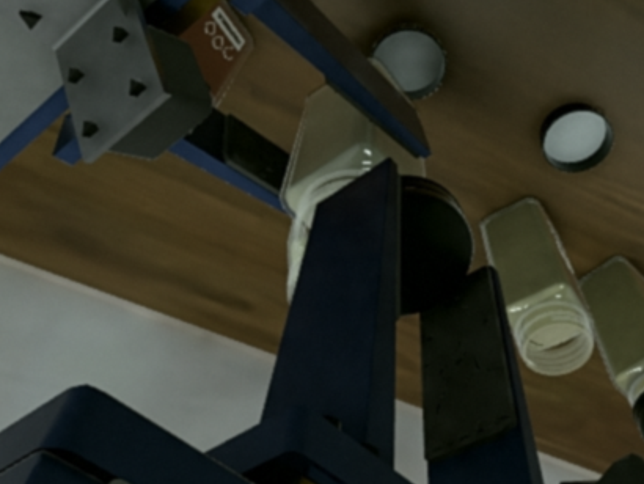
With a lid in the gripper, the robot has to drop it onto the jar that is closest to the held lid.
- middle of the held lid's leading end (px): [398, 236]
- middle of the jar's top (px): [352, 243]
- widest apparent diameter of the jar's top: 115 px
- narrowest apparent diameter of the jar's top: 92 px
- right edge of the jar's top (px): [410, 244]
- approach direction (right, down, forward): [-0.03, -0.43, 0.90]
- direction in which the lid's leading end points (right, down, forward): [-0.21, -0.34, 0.92]
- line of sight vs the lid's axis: 33 deg
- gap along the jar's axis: 5 mm
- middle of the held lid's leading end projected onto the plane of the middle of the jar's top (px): [398, 226]
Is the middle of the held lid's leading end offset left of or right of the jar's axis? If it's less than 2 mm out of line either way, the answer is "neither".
right
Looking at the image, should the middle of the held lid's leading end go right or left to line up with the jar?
left
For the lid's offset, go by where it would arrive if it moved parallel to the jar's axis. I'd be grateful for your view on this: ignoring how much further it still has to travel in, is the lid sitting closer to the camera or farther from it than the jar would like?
closer
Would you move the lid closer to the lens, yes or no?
No
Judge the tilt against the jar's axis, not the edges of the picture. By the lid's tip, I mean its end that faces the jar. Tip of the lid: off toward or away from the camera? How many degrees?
Away, 6°
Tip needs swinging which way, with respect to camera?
Toward the camera.
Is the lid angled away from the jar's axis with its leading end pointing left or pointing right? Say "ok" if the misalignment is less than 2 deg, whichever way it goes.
left
